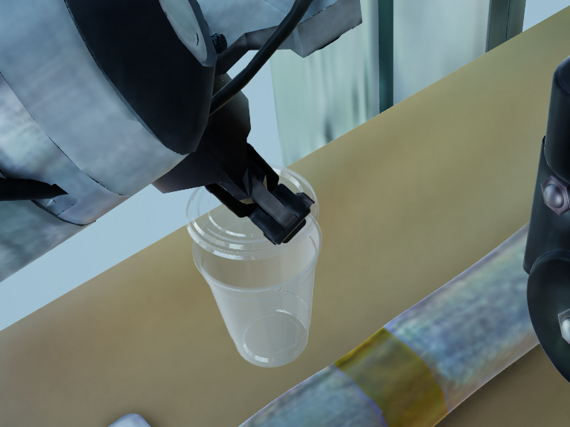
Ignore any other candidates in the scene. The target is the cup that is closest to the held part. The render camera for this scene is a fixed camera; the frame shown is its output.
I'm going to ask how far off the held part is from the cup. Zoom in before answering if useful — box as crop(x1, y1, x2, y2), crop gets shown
crop(170, 170, 390, 390)
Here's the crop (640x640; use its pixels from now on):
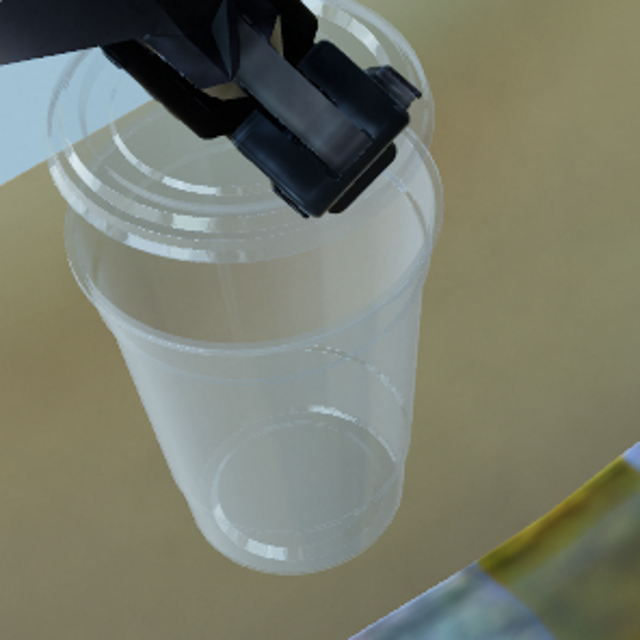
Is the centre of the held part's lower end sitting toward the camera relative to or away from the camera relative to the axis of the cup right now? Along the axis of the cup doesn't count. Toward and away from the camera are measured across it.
Away
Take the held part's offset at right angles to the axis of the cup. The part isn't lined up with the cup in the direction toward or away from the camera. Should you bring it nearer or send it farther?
Nearer
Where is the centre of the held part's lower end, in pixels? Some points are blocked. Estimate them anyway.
(239, 121)
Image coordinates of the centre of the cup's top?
(253, 208)
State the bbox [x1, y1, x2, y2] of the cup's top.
[64, 80, 443, 352]
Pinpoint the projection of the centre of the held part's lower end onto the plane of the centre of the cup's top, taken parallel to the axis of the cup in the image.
(241, 136)
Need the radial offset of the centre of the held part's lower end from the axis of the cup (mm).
25.6 mm
